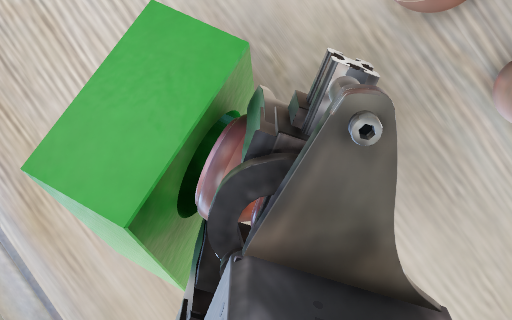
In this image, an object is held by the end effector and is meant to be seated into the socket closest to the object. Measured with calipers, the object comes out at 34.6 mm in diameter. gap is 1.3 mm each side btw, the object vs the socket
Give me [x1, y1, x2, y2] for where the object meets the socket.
[60, 30, 300, 270]
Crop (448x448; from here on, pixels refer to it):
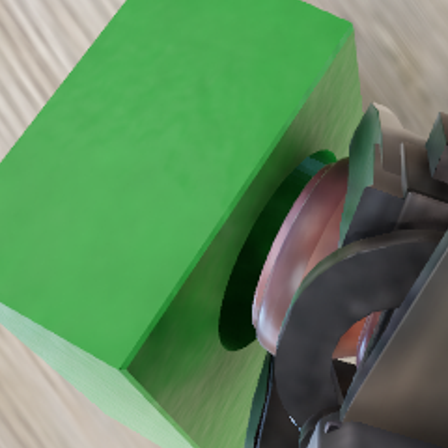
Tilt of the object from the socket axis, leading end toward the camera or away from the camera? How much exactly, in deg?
Toward, 4°
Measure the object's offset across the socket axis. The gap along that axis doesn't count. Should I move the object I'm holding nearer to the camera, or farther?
I should move it farther.
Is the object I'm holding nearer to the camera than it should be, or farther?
It's nearer than it should be.
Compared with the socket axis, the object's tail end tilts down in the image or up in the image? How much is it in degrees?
Up, 2°
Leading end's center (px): x=295, y=245
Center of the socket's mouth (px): x=282, y=251
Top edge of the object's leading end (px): x=334, y=163
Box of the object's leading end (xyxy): [250, 162, 337, 328]
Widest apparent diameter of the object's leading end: 184 px
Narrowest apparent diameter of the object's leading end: 41 px
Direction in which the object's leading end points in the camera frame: [-0.89, -0.42, 0.16]
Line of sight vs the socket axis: 72°
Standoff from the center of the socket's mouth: 3.2 mm
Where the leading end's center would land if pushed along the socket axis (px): x=278, y=237
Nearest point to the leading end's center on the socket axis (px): x=298, y=260
